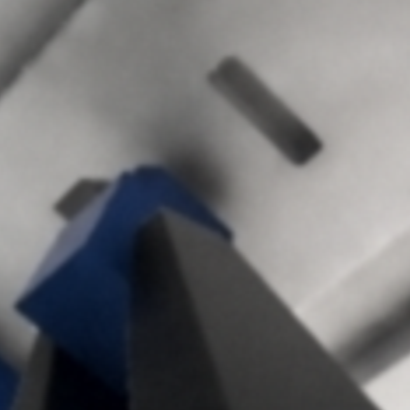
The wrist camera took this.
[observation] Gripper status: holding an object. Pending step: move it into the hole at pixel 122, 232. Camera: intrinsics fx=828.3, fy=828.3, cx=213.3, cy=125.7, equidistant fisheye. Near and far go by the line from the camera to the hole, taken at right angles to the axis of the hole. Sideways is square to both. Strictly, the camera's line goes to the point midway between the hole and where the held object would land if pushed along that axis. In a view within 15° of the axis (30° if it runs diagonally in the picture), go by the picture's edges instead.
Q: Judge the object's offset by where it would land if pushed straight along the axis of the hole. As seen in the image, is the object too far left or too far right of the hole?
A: Too far right

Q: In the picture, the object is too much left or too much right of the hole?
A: Too much right

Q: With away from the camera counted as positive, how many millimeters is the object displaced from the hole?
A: -9 mm

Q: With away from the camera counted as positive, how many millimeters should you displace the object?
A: 9 mm

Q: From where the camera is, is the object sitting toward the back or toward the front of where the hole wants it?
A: front
